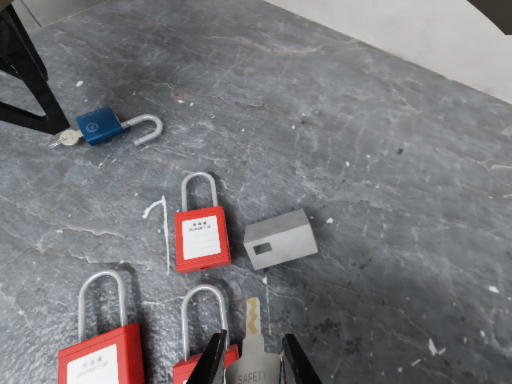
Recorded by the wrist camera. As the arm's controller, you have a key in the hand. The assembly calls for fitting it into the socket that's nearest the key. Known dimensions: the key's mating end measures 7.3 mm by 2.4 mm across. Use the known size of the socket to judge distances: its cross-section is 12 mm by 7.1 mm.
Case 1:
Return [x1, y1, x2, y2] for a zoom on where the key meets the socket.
[170, 210, 330, 370]
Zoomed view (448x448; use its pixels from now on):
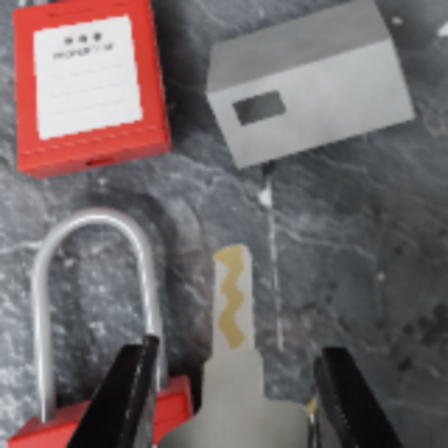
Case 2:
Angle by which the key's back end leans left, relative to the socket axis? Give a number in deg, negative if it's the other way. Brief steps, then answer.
Leading end at (232, 249)
30 mm back along its center line: (231, 406)
If it were straight, that would be at (226, 405)
The difference has a component of 5.3 px right
At about 6.5 px/mm, that's 5.3 / 6.5 = 0.8 mm
Its back end leans asin(0.8 / 30) = 2° that way, so its leading end points left
=> -2
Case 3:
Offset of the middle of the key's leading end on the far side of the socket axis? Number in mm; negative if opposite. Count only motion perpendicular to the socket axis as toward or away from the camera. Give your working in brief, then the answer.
Leading end at (232, 249), socket at (259, 107)
Gap along the axis ≈ 30.9 mm
Pushed straight in, it lands at (235, 151)
Its miss has a component of 44.0 px to the far side
Scale that way ≈ 3.42 px/mm
Offset = 44.0 / 3.42 = 12.9 mm
=> 12.9
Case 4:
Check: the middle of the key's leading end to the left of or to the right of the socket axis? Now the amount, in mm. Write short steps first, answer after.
Leading end at (232, 249), socket at (259, 107)
Gap along the axis ≈ 30.9 mm
Pushed straight in, it lands at (235, 151)
Its miss has a component of 23.6 px left
Scale that way ≈ 4.01 px/mm
Offset = 23.6 / 4.01 = 5.9 mm
=> 5.9 mm left
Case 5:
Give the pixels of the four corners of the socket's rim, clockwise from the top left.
(231, 103), (278, 89), (287, 112), (241, 126)
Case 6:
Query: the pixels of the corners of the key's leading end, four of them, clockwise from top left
(213, 249), (246, 240), (250, 249), (217, 257)
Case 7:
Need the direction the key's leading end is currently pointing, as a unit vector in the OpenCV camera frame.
[-0.01, -0.32, 0.95]
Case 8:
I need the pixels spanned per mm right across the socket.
4.1
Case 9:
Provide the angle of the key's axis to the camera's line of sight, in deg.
46
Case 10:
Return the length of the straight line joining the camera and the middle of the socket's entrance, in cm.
14.9 cm
